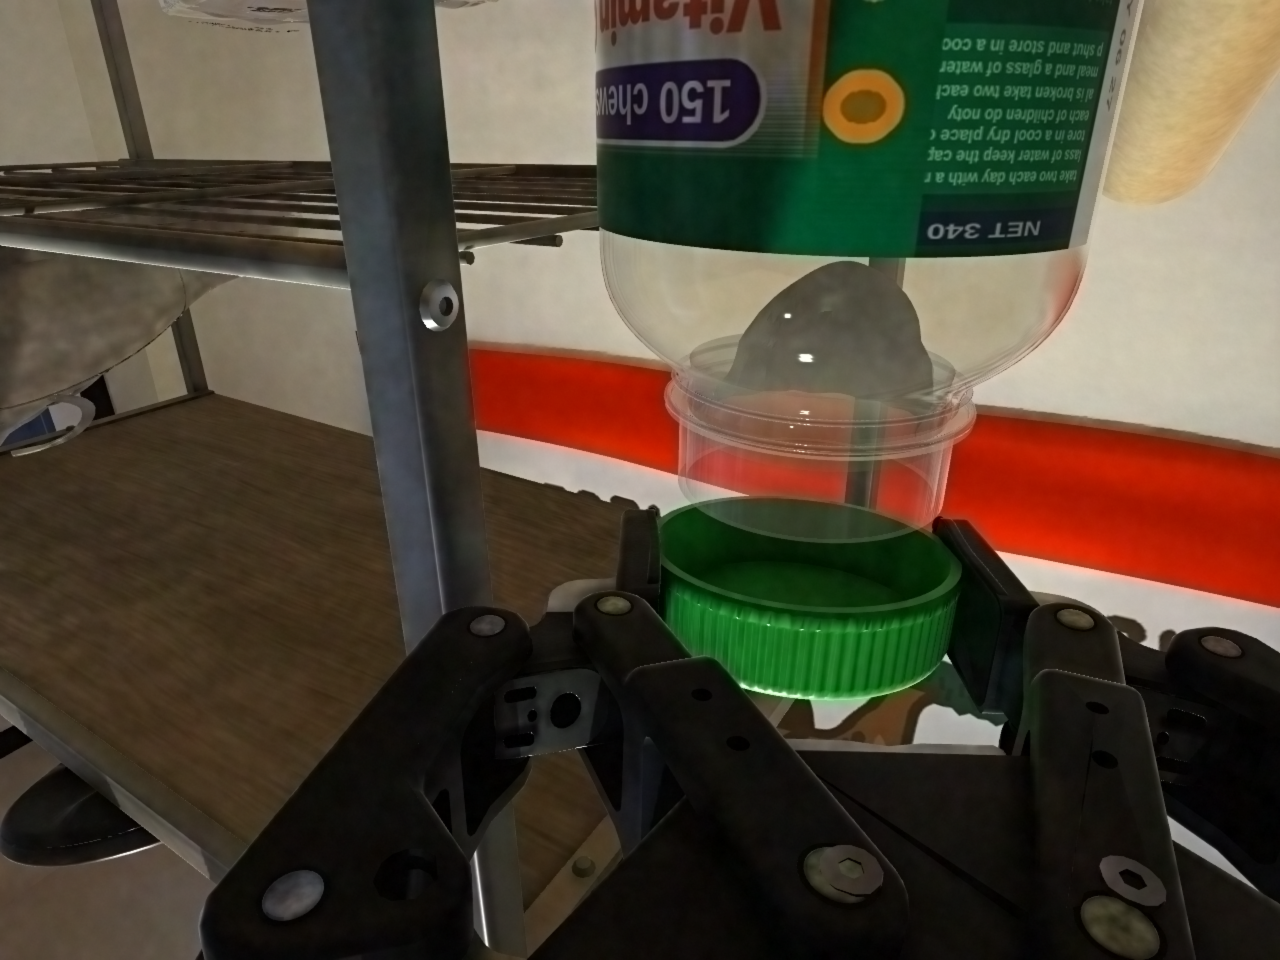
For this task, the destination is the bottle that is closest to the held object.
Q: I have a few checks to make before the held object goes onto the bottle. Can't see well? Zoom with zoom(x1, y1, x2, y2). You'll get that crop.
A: zoom(490, 260, 1070, 840)
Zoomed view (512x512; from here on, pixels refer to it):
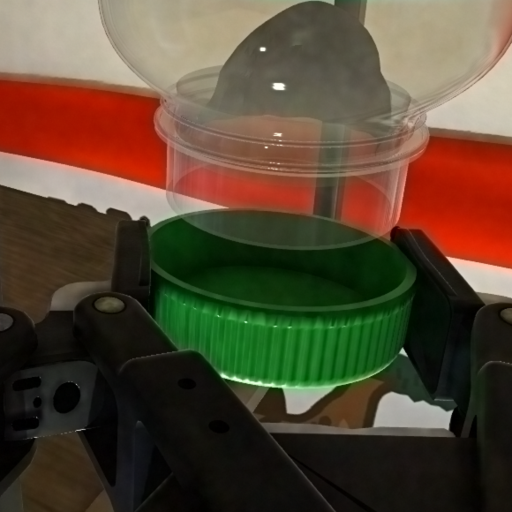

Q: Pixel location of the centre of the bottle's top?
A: (279, 197)

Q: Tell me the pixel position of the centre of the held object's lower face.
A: (273, 250)

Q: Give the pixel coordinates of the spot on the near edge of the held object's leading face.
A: (267, 309)

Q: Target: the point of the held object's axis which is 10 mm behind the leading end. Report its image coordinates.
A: (269, 292)

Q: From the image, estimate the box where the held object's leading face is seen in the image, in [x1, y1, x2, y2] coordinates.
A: [137, 207, 418, 312]

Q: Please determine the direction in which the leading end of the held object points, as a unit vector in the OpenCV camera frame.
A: [0.03, -0.95, -0.30]

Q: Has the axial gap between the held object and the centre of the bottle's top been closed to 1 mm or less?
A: No

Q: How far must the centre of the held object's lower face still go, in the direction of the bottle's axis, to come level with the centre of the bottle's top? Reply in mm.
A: 10.0 mm

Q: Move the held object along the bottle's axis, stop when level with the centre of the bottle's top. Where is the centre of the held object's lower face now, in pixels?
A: (276, 208)

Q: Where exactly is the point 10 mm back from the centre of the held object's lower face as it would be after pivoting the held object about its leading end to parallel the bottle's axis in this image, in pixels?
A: (269, 289)

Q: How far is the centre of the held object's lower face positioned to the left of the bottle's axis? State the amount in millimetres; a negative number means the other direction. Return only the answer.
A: 0.4

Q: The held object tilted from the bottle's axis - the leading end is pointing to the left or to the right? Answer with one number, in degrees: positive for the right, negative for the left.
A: 0

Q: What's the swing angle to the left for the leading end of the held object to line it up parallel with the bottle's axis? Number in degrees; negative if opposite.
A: 0

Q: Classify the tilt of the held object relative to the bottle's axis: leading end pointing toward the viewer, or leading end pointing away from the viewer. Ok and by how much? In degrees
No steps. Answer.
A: Away, 7°

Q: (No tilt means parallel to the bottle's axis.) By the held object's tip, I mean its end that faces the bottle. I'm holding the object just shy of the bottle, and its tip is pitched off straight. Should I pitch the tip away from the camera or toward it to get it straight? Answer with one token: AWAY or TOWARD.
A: TOWARD

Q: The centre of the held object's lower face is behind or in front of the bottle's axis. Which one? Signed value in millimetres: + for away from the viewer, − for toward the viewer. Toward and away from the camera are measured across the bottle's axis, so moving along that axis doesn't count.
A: -6.2

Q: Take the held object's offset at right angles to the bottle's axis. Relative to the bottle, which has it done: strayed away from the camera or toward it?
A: toward
